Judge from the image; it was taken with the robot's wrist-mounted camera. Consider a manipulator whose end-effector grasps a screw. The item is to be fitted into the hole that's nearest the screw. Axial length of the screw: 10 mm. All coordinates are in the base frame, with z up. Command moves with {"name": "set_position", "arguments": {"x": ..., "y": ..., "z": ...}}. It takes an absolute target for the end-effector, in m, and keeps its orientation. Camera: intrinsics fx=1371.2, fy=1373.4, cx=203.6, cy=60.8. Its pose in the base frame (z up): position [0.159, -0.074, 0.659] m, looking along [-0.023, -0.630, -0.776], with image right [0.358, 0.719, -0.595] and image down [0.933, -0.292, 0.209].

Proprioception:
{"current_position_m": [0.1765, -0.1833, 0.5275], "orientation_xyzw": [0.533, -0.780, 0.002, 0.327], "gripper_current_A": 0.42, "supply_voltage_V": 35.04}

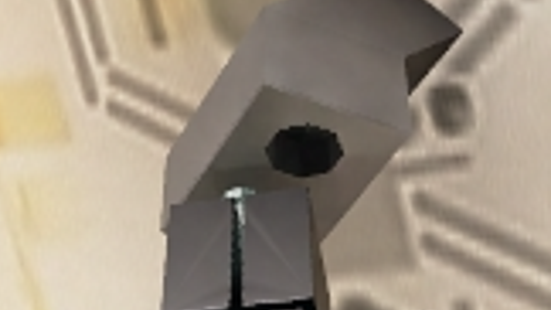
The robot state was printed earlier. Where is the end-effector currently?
[0.1765, -0.1833, 0.5275]

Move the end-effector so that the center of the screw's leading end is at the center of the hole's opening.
{"name": "set_position", "arguments": {"x": 0.1740, "y": -0.1741, "z": 0.5240}}
